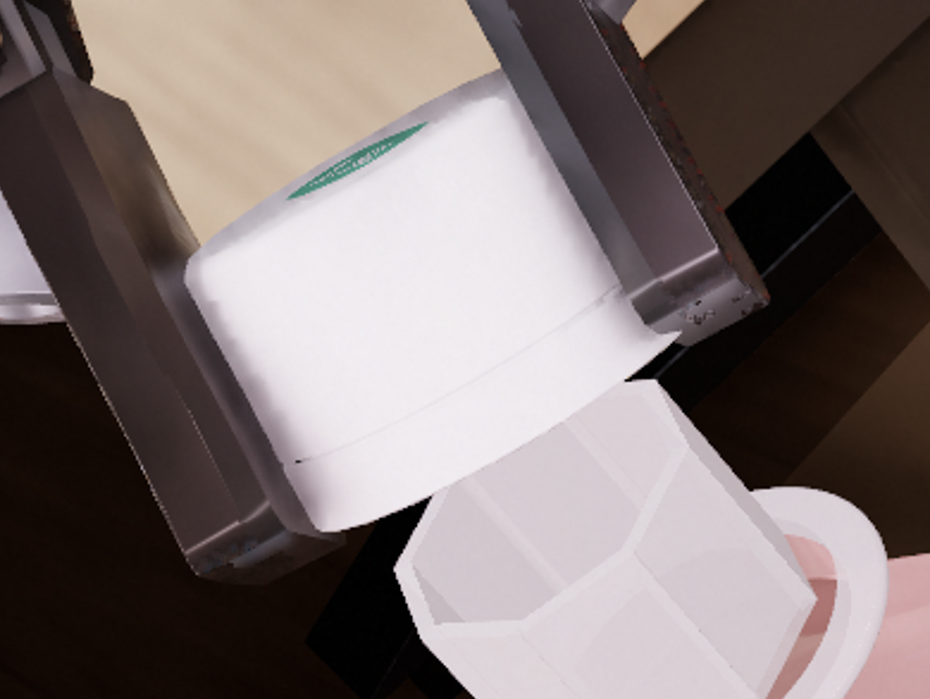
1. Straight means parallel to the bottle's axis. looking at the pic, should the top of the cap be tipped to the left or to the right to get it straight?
left

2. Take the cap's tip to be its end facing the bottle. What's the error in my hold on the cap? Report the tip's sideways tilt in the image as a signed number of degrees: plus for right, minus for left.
-10.8°

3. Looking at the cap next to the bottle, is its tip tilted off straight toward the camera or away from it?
Its tip is tilted off toward the camera.

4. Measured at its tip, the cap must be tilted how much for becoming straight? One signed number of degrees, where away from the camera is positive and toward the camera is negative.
+21.9°

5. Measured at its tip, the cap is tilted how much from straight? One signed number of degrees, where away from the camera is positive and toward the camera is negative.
-21.9°

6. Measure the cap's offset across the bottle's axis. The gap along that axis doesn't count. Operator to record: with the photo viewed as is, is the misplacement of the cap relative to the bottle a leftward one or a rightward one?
Rightward
